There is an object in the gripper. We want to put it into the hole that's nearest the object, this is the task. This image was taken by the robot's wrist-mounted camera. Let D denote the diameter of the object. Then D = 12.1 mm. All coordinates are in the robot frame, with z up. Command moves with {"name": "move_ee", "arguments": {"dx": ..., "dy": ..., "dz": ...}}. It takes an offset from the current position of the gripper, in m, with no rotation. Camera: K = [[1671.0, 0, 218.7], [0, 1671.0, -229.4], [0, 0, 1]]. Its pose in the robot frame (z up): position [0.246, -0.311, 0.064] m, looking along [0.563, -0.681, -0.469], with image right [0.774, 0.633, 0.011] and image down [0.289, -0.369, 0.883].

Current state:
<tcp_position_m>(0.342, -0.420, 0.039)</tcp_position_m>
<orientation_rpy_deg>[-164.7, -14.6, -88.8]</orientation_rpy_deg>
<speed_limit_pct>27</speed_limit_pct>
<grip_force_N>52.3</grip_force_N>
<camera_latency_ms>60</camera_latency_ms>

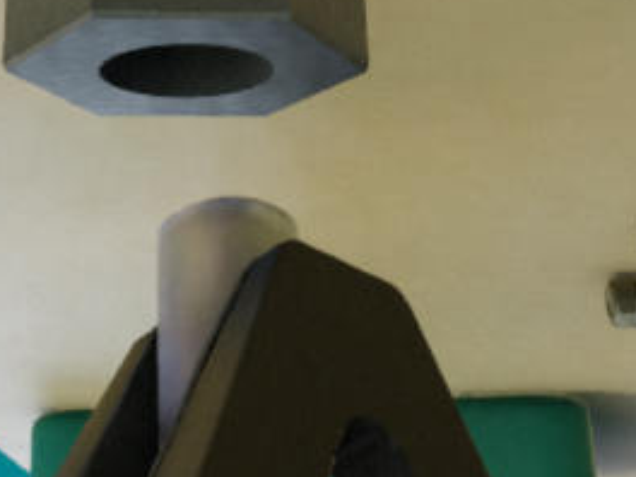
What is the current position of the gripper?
(0.342, -0.420, 0.039)
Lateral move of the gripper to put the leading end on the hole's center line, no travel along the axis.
{"name": "move_ee", "arguments": {"dx": -0.006, "dy": 0.001, "dz": 0.000}}
